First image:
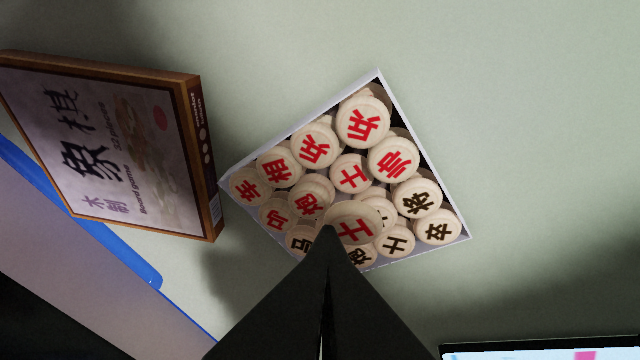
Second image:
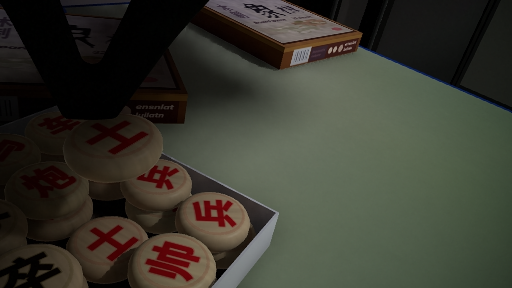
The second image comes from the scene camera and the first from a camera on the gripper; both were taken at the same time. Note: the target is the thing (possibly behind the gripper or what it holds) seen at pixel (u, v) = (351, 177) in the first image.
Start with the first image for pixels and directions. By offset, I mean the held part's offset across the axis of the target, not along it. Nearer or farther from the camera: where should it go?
farther

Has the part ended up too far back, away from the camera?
No

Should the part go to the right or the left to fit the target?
It should go to the left.

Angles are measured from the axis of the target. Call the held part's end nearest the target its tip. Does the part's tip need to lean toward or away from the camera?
It needs to lean away from the camera.

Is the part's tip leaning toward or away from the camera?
It's leaning toward the camera.
